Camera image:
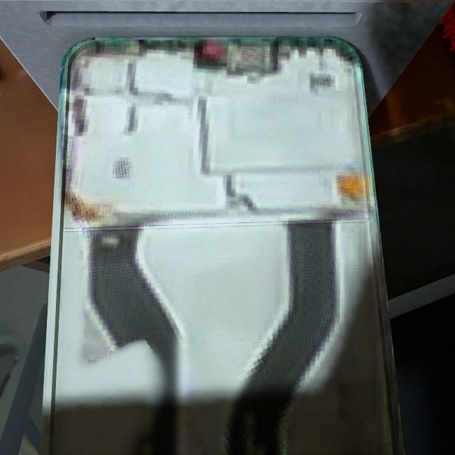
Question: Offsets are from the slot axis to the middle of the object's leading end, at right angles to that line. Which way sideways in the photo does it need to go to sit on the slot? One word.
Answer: left

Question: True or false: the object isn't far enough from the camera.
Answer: False

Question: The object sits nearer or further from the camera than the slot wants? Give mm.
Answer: Further, 8.7 mm.

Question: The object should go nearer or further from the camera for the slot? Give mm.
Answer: Nearer, 8.7 mm.

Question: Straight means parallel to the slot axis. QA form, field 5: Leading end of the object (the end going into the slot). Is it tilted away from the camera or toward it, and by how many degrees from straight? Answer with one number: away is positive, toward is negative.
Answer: 4°

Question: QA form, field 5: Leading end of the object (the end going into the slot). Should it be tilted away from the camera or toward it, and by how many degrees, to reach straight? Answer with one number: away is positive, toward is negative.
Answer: -4°

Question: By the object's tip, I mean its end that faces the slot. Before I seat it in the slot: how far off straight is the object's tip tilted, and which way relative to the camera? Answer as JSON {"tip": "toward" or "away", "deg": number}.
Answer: {"tip": "away", "deg": 4}
